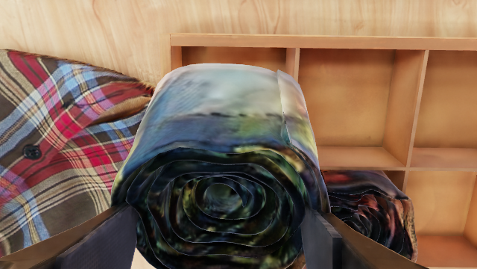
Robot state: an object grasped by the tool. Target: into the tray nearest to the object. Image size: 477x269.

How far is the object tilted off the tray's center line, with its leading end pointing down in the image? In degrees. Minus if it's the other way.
-20
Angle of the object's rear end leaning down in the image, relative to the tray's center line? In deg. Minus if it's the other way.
20
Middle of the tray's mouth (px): (232, 108)
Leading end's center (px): (229, 132)
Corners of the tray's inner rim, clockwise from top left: (170, 45), (296, 47), (289, 166), (174, 164)
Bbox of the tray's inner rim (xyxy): [170, 45, 296, 166]
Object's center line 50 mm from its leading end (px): (223, 204)
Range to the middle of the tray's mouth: 24.1 cm
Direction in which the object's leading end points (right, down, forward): [0.03, -0.60, 0.80]
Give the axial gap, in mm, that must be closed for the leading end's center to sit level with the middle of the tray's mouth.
Can't tell exactly when looking along the axis: about 47 to 72 mm. A side view would settle it.
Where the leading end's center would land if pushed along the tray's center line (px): (231, 108)
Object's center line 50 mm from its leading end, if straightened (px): (226, 168)
